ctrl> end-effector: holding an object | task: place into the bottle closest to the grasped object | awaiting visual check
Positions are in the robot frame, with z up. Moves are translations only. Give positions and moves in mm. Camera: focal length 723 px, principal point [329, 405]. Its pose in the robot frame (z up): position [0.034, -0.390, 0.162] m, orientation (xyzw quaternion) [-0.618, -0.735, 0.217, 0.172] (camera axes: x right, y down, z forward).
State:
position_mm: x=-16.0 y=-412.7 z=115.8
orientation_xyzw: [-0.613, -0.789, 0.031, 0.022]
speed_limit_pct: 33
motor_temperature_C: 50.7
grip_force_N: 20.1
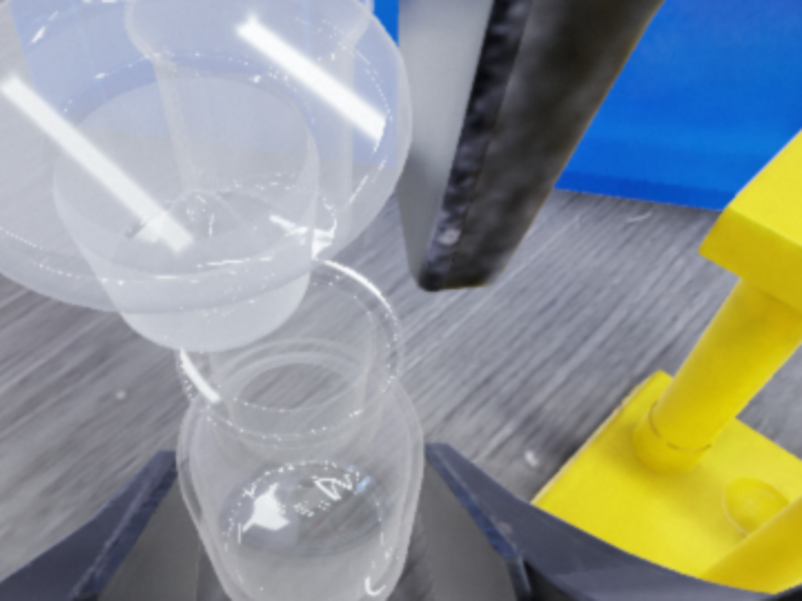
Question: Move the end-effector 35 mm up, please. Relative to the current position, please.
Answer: x=0.0 y=0.0 z=35.0
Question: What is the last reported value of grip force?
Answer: 20.1 N
